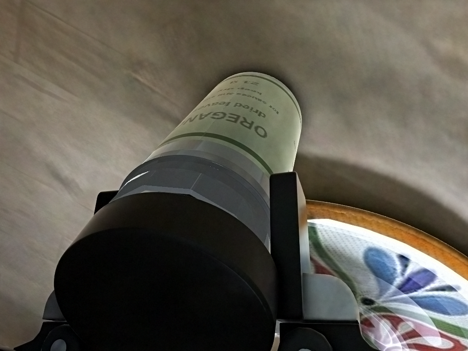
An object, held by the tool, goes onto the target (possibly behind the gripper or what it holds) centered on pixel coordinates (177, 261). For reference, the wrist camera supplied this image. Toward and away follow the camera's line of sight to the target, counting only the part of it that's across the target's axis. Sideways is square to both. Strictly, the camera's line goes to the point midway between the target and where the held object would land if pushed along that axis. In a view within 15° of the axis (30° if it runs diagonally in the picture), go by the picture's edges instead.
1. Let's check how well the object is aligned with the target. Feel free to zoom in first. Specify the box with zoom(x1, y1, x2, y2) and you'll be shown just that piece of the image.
zoom(80, 71, 360, 351)
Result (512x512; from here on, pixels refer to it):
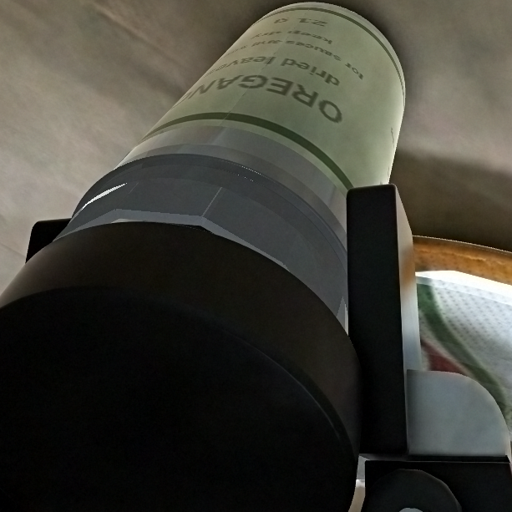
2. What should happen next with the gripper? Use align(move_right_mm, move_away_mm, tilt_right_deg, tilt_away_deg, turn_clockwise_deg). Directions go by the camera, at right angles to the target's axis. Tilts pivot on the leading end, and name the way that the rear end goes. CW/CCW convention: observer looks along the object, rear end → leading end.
align(-1.9, -1.7, -4, -1, 0)
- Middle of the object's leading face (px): [179, 374]
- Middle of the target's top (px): [177, 348]
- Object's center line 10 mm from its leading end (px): [155, 432]
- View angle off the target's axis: 46 degrees
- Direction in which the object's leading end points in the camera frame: [0.18, -0.51, 0.84]
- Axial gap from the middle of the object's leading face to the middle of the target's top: 2.5 mm
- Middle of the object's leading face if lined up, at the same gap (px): [171, 360]
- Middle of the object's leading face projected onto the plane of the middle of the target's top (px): [185, 361]
